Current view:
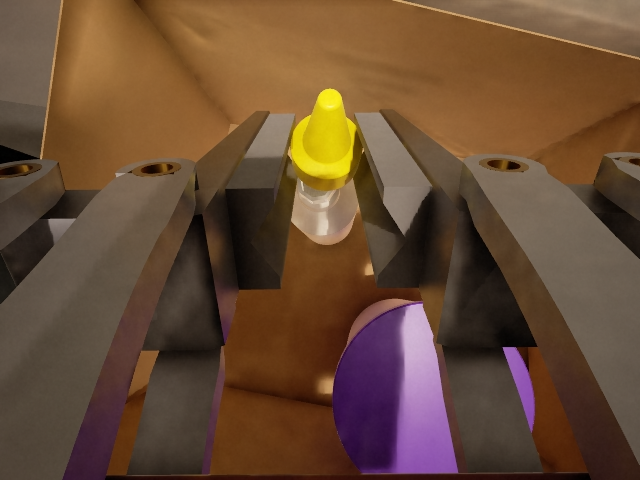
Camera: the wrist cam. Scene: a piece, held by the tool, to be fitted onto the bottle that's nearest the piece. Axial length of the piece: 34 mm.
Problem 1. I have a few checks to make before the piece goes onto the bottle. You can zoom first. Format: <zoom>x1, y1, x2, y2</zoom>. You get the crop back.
<zoom>260, 80, 430, 250</zoom>
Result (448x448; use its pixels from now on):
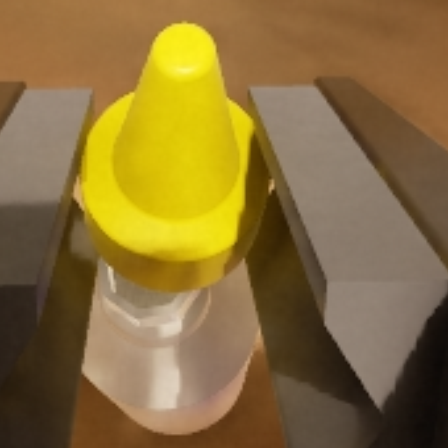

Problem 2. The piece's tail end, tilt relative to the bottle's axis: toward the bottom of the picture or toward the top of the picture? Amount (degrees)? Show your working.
Leading end at (172, 211)
30 mm back along its center line: (182, 73)
If it were straight, that would be at (157, 116)
The difference has a component of 44.0 px toward the top of the picture
At about 11.45 px/mm, that's 44.0 / 11.45 = 3.8 mm
Its tail end leans asin(3.8 / 30) = 7° that way, so its leading end points toward the bottom of the picture
=> 7° up

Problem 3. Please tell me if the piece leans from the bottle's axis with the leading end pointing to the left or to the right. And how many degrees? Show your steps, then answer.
Leading end at (172, 211)
30 mm back along its center line: (182, 73)
If it were straight, that would be at (157, 116)
The difference has a component of 24.5 px to the right
At about 11.71 px/mm, that's 24.5 / 11.71 = 2.1 mm
Its tail end leans asin(2.1 / 30) = 4° that way, so its leading end points to the left
=> 4° left

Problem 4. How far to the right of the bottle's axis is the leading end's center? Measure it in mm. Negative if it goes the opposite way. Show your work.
Leading end at (172, 211), bottle at (148, 267)
Gap along the axis ≈ 31.5 mm
Pushed straight on, it lands at (181, 269)
Its miss has a component of 33.2 px to the right
Scale that way ≈ 6.87 px/mm
Offset = 33.2 / 6.87 = 4.8 mm
=> 4.8
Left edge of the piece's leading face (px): (85, 210)
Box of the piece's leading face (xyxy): [85, 130, 259, 294]
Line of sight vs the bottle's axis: 13°
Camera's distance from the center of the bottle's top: 15.0 cm
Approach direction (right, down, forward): [0.06, 0.06, 1.00]
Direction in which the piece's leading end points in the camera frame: [-0.01, 0.19, 0.98]
